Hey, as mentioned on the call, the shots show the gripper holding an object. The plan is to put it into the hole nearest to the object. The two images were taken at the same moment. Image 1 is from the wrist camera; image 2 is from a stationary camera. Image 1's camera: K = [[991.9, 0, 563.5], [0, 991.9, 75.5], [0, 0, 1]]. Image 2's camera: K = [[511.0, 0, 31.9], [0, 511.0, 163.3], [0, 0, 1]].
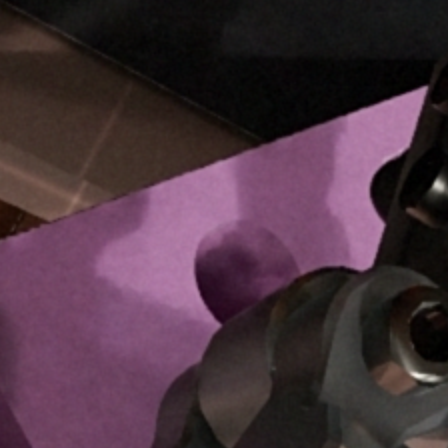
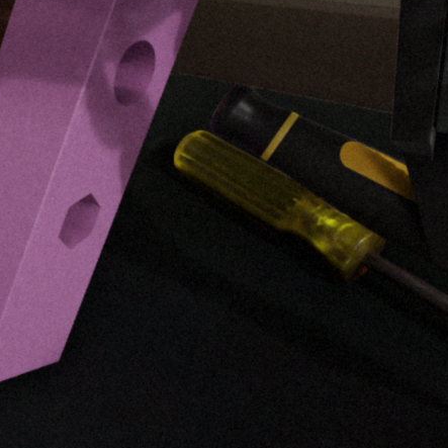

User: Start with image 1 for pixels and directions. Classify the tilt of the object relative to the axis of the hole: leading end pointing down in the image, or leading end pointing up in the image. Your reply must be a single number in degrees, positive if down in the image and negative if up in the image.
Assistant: 16
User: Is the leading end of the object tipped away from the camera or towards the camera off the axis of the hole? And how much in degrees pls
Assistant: Towards, 12 deg
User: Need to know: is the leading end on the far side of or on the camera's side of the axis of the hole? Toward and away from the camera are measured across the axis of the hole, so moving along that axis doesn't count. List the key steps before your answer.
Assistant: Image 1: leading end at (401, 219), hole at (251, 278)
Image 2: leading end at (221, 104), hole at (135, 74)
Let g be the gap along the axis, d the offset away from image 1's camera, and s the offset downward in image 1
s ≈ 3.9 mm
In image 1 it looks 19.2 mm out along the axis: 0.69 g + 0.73 d - 0.01 s = 19.2
In image 2 it looks 0.7 mm across the axis (down is positive): 1.0 d - 0.01 s = 0.7
Solving: g = 27.1 mm, d = 0.7 mm
Final answer: Far side
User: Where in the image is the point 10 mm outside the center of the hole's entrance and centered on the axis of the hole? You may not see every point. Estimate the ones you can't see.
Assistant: (296, 250)
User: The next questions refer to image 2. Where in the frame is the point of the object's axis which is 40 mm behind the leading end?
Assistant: (397, 202)
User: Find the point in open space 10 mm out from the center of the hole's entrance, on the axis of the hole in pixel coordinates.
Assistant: (166, 84)
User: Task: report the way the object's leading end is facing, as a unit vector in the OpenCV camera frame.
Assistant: [-0.77, -0.54, 0.35]
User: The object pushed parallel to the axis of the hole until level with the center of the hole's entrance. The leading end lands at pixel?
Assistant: (126, 74)
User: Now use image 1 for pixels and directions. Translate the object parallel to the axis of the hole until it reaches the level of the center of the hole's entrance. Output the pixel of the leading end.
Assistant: (269, 300)
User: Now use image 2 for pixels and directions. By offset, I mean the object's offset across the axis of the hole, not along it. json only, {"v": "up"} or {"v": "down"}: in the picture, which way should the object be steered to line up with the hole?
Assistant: {"v": "up"}
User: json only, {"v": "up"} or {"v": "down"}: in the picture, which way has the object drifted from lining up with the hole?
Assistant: {"v": "down"}
